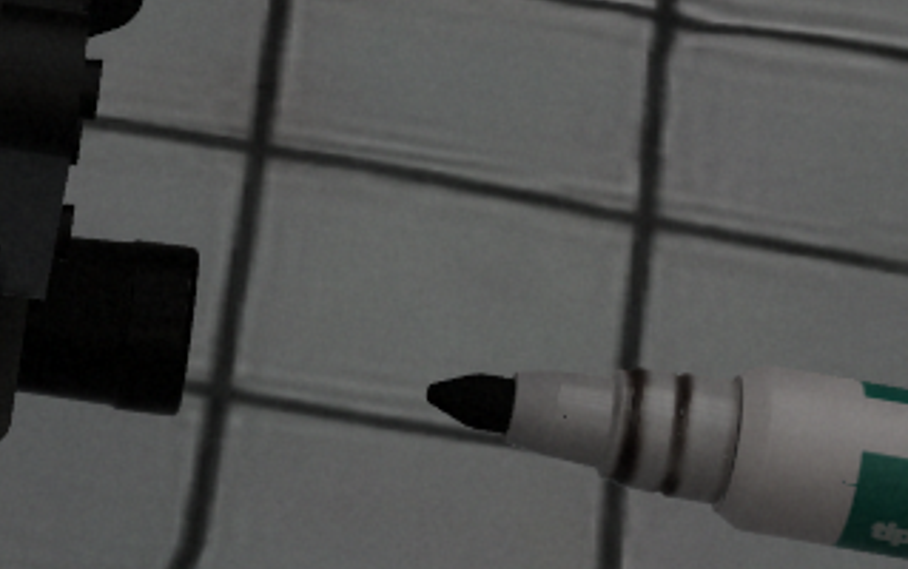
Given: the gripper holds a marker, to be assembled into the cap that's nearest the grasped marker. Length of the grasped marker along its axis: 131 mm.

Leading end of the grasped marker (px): (427, 392)
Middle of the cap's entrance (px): (189, 332)
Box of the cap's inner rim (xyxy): [180, 265, 198, 399]
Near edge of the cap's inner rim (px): (191, 332)
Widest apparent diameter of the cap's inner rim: 135 px
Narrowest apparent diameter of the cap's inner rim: 4 px
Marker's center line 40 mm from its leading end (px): (835, 462)
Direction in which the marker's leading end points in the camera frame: [-0.97, -0.17, -0.15]
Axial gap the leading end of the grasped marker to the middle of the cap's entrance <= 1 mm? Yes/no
No
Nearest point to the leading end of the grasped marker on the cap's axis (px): (432, 362)
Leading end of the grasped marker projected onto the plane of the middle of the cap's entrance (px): (184, 362)
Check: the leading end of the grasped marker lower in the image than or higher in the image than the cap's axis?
Lower
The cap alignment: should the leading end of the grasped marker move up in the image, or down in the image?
Up
